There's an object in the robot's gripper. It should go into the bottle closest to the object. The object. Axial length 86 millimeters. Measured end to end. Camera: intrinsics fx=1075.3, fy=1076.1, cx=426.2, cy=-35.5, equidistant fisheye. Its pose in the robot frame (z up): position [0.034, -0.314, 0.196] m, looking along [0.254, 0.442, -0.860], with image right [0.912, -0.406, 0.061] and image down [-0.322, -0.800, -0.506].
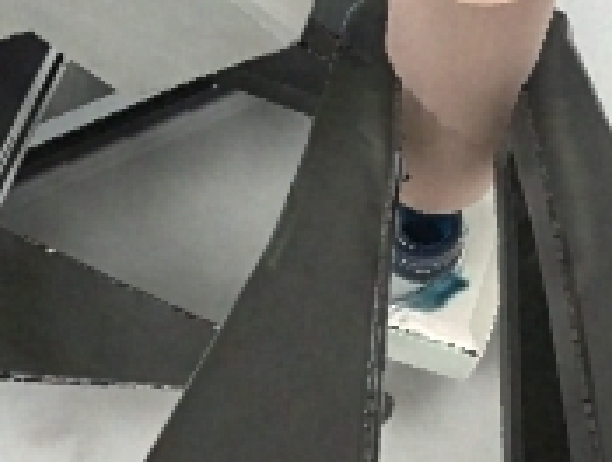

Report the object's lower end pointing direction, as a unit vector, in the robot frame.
[0.04, 0.06, -1.00]
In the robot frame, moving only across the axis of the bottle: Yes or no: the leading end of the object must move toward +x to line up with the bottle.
No
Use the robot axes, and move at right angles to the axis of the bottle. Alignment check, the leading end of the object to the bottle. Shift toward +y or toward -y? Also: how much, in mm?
2 mm -y
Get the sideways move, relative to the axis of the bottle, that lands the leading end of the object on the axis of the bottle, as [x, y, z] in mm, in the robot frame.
[-1.1, -1.8, 0.0]
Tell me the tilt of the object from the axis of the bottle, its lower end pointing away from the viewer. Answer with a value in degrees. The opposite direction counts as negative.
4
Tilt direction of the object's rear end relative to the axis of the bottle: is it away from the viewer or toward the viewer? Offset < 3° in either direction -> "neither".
Toward
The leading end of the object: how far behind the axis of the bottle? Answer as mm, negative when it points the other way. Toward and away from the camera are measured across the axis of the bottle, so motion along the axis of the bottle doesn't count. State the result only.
2
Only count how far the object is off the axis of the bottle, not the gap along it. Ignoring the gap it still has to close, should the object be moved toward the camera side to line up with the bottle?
Yes
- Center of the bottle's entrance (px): [425, 219]
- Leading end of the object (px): [428, 202]
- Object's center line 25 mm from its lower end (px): [438, 154]
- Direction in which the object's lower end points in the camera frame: [-0.05, 0.45, 0.89]
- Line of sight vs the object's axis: 14°
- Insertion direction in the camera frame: [-0.06, 0.51, 0.86]
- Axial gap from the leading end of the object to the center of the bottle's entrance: 2 mm
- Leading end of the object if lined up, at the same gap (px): [426, 215]
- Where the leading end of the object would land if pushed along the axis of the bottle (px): [427, 206]
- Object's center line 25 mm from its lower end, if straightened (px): [440, 141]
